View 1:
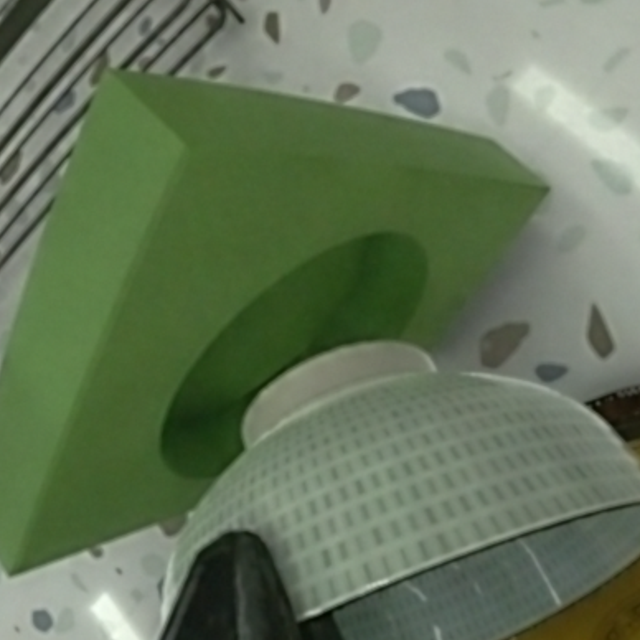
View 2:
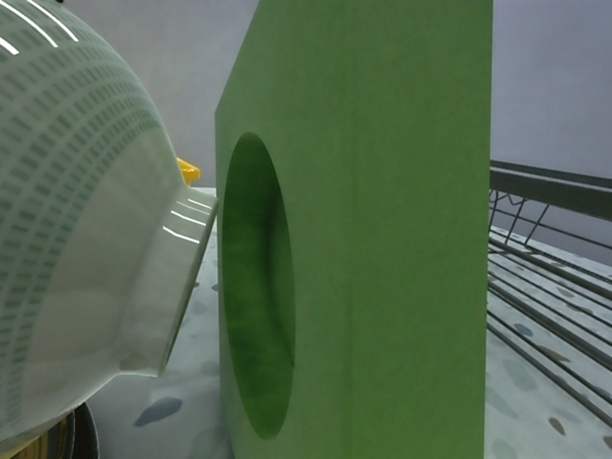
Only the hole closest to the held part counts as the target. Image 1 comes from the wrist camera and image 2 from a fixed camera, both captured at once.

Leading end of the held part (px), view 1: [339, 403]
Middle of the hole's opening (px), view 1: [302, 365]
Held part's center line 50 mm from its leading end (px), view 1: [418, 599]
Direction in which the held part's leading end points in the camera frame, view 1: [-0.31, -0.82, 0.48]
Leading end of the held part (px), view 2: [193, 281]
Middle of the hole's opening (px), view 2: [243, 276]
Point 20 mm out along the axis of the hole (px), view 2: [168, 283]
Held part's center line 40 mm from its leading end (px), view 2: [21, 239]
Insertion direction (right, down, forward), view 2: [0.91, -0.02, 0.41]
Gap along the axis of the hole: 14 mm
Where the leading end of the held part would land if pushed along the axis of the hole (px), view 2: [243, 276]
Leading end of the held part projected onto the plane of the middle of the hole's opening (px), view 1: [303, 363]
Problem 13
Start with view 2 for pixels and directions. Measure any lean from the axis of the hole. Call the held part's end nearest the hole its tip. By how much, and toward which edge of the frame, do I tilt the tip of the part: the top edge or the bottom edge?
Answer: 19° toward the top edge
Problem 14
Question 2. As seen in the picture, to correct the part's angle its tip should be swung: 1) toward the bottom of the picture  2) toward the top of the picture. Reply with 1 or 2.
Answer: 2
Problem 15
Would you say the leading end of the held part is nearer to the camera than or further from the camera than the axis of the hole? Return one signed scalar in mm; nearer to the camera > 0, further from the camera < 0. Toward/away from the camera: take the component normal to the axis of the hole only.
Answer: 0
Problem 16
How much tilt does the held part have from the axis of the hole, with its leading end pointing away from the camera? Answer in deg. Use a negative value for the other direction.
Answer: -5
